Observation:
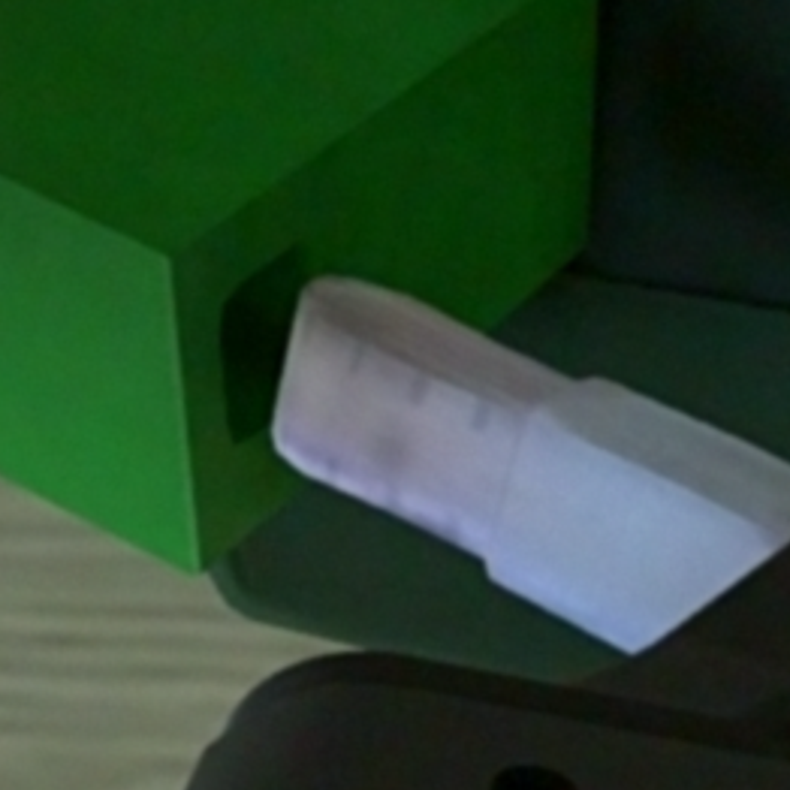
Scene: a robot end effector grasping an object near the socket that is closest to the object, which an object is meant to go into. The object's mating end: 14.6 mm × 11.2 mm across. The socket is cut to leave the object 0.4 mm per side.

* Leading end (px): (301, 356)
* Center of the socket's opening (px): (275, 340)
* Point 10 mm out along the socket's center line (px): (382, 392)
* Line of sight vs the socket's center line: 59.8 degrees
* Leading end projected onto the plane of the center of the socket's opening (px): (229, 321)
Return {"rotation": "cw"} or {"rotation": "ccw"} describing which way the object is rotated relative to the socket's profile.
{"rotation": "cw"}
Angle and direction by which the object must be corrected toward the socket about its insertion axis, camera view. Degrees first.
19.0° counterclockwise
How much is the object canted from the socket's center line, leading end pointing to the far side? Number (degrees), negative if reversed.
-2.1
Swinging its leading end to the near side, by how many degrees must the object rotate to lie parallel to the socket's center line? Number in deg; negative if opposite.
-2.1
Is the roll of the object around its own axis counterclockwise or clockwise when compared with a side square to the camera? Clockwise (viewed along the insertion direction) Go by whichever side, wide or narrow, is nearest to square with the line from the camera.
Counterclockwise
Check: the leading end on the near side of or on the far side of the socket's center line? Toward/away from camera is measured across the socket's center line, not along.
Near side
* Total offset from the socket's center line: 7.0 mm
